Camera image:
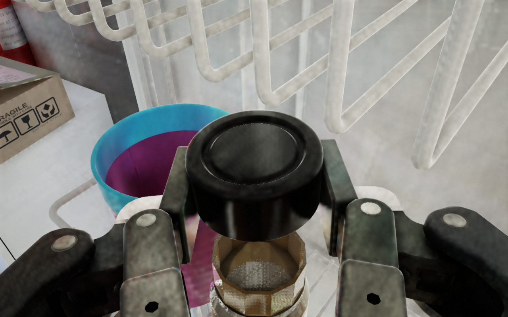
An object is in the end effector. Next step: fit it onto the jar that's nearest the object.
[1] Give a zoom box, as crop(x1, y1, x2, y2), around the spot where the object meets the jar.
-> crop(120, 77, 360, 317)
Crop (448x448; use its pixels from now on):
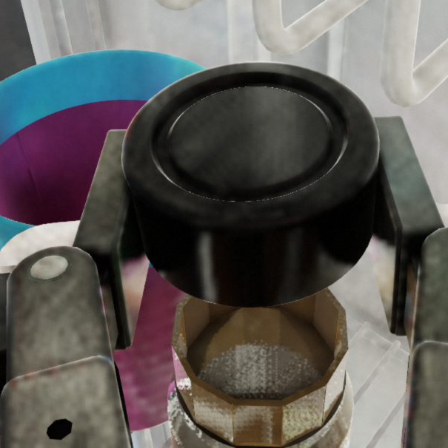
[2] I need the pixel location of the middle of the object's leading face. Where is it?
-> x=256, y=212
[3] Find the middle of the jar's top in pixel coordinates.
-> x=259, y=326
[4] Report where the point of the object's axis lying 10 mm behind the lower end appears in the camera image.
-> x=252, y=173
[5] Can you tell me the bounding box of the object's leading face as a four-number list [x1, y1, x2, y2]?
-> [139, 136, 374, 308]
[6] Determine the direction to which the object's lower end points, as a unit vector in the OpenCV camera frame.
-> [0.07, 0.74, 0.67]
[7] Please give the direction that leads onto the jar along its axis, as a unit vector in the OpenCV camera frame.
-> [0.01, 0.77, 0.64]
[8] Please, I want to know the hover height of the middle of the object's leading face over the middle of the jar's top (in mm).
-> 32 mm
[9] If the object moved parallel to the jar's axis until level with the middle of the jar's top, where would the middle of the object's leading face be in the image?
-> x=256, y=319
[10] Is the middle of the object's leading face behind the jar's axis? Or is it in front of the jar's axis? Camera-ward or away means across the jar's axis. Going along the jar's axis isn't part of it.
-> behind
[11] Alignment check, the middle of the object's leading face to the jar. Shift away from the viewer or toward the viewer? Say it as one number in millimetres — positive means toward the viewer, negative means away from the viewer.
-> 2
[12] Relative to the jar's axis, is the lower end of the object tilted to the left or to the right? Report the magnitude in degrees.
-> right, 3°
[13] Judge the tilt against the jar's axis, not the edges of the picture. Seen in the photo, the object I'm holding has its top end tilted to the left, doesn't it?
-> Yes
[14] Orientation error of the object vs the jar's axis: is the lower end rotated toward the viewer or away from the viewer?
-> away
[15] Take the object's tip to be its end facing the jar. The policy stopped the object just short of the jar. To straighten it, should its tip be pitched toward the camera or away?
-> Its tip should be pitched toward the camera.
